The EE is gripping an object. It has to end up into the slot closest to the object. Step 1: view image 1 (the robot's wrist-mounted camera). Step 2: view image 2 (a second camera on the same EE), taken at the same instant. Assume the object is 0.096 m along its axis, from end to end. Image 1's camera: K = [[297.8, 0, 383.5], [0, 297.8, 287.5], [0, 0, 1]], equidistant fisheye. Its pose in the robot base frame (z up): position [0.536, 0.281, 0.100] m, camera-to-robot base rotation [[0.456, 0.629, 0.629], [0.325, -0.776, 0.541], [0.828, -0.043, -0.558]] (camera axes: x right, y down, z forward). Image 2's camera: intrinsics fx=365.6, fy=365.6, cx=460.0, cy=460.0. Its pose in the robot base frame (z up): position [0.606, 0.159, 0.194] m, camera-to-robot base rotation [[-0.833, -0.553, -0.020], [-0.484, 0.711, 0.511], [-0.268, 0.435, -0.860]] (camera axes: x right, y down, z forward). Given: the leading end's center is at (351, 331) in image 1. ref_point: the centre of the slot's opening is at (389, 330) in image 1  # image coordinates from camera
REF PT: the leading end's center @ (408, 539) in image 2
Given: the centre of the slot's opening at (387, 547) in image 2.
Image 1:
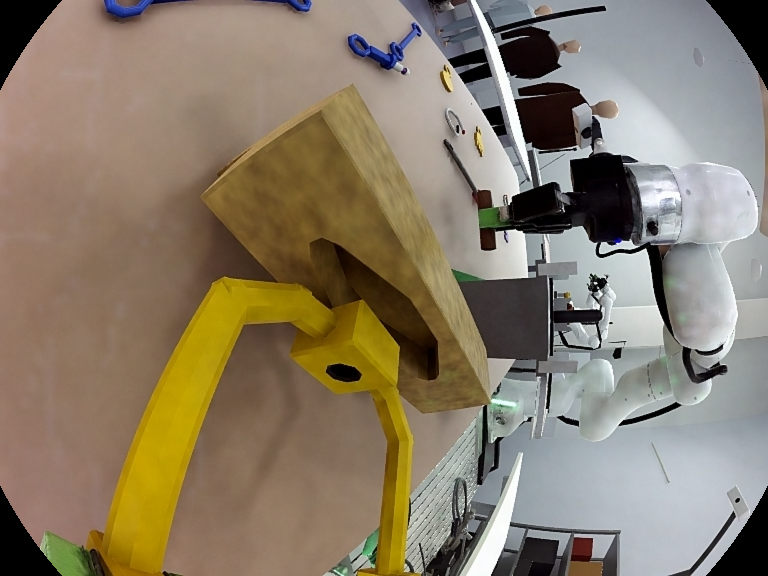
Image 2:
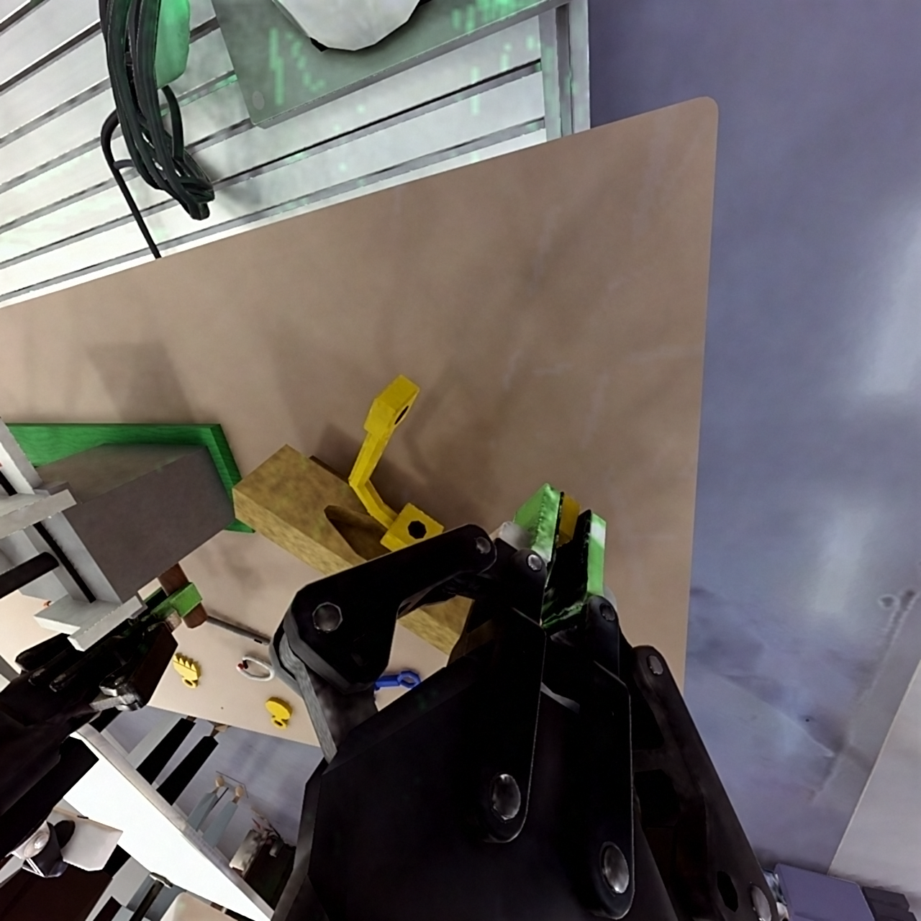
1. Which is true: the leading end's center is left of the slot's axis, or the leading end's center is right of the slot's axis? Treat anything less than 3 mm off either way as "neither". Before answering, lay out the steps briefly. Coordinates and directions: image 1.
Leading end at (351, 331), slot at (389, 330)
Gap along the axis ≈ 3.3 mm
Pushed straight in, it lands at (353, 323)
Its miss has a component of 36.9 px left
Scale that way ≈ 2.95 px/mm
Offset = 36.9 / 2.95 = 12.5 mm
Final answer: left
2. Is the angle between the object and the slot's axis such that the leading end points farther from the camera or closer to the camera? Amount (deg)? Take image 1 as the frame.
4° farther
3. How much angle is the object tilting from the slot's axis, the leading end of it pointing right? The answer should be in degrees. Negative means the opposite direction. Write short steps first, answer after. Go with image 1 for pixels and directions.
Leading end at (351, 331)
50 mm back along its center line: (323, 485)
If it were straight, that would be at (326, 487)
The difference has a component of 1.9 px left
At about 3.95 px/mm, that's 1.9 / 3.95 = 0.5 mm
Its rear end leans asin(0.5 / 50) = 1° that way, so its leading end points right
Final answer: 1
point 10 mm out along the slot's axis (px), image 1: (387, 355)
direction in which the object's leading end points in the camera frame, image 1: [0.09, -0.69, 0.72]
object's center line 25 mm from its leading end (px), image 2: (422, 523)
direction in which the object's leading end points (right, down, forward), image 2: [-0.43, 0.51, 0.74]
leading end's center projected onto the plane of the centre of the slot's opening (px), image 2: (406, 542)
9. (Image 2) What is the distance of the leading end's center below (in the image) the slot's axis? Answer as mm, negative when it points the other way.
-5.6
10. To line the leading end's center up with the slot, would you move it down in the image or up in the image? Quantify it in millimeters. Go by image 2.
5.6 mm down
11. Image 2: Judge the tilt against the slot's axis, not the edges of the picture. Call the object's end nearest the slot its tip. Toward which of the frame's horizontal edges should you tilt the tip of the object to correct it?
Toward the bottom edge
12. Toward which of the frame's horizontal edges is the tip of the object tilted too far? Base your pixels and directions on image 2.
Toward the top edge
